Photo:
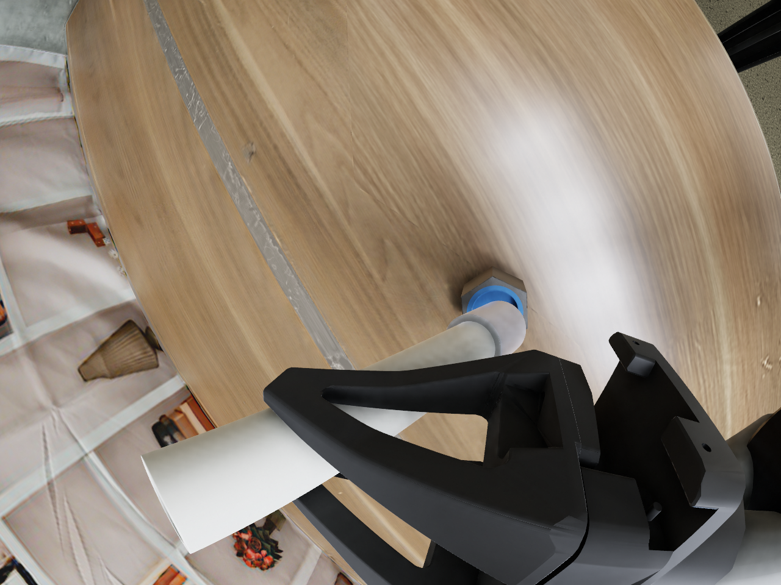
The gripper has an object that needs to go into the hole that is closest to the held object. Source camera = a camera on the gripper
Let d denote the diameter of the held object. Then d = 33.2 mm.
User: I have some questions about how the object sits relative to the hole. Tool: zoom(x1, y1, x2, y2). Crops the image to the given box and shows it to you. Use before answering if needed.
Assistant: zoom(390, 220, 580, 410)
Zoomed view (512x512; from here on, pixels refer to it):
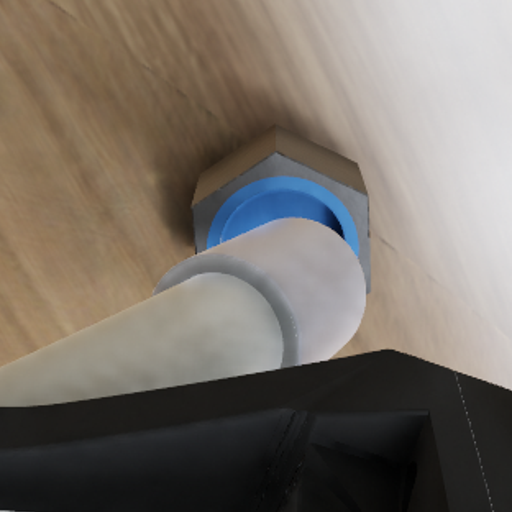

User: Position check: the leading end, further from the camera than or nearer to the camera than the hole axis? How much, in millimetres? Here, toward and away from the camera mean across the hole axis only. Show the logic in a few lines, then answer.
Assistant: Leading end at (299, 288), hole at (282, 250)
Gap along the axis ≈ 36.2 mm
Pushed straight in, it lands at (296, 235)
Its miss has a component of 14.4 px nearer to the camera
Scale that way ≈ 3.57 px/mm
Offset = 14.4 / 3.57 = 4.0 mm
So: nearer, 4.0 mm

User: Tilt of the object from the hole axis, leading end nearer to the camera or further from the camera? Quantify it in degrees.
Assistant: further, 9°

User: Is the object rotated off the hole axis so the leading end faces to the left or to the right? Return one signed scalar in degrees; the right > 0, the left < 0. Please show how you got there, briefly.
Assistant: Leading end at (299, 288)
50 mm back along its center line: (199, 352)
If it were straight, that would be at (303, 395)
The difference has a component of 103.5 px to the left
At about 5.51 px/mm, that's 103.5 / 5.51 = 18.8 mm
Its back end leans asin(18.8 / 50) = 22° that way, so its leading end points to the right
So: 22

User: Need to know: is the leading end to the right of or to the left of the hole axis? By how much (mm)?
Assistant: right, 3.7 mm

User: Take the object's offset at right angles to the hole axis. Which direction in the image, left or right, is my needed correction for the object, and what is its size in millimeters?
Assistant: Left, 3.7 mm

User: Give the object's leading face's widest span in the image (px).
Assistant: 145 px

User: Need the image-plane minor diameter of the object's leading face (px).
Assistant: 130 px

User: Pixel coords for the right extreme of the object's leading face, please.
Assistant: (367, 292)

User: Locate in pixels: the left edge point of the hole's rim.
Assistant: (219, 253)

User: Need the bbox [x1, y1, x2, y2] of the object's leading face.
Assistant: [234, 216, 367, 358]

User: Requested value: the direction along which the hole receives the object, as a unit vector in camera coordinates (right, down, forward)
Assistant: [0.28, -0.29, 0.92]

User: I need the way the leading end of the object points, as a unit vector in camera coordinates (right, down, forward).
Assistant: [0.63, -0.15, 0.76]
